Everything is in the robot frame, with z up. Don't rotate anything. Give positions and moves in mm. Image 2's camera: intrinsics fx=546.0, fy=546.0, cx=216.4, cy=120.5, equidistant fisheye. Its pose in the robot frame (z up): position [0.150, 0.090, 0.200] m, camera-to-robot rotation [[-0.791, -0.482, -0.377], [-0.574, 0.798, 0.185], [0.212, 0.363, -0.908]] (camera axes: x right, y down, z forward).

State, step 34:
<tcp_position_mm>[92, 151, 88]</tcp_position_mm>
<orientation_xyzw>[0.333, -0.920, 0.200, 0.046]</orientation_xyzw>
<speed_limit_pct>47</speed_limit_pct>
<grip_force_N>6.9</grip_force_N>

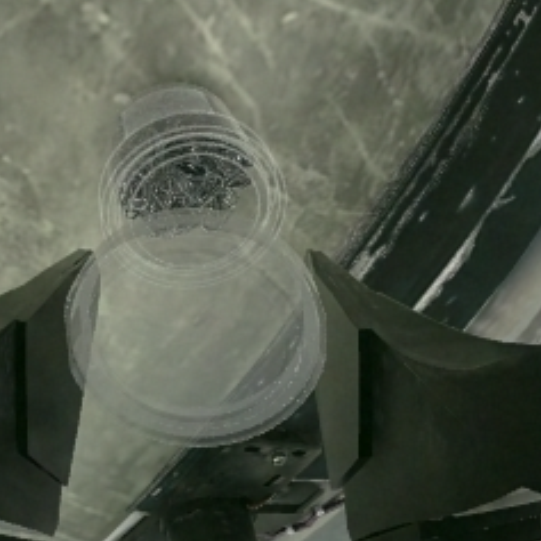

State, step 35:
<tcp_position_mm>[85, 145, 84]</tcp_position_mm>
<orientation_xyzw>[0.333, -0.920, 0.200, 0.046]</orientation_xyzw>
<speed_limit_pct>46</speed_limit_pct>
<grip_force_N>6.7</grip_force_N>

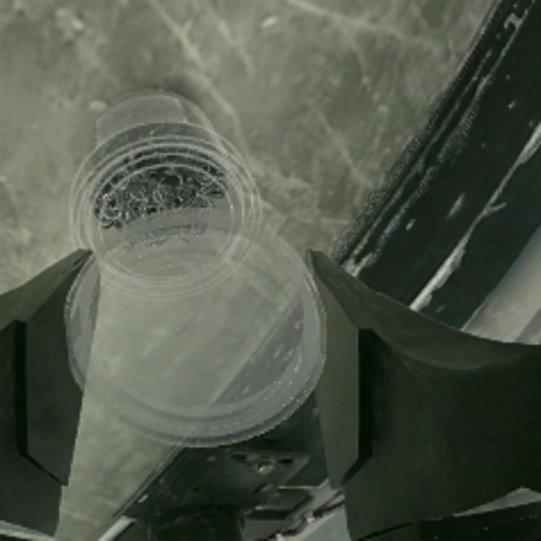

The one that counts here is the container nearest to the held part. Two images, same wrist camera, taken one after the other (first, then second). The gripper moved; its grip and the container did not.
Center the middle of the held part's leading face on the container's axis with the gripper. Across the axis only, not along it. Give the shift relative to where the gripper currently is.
[0, 0, 0]

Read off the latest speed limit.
46%
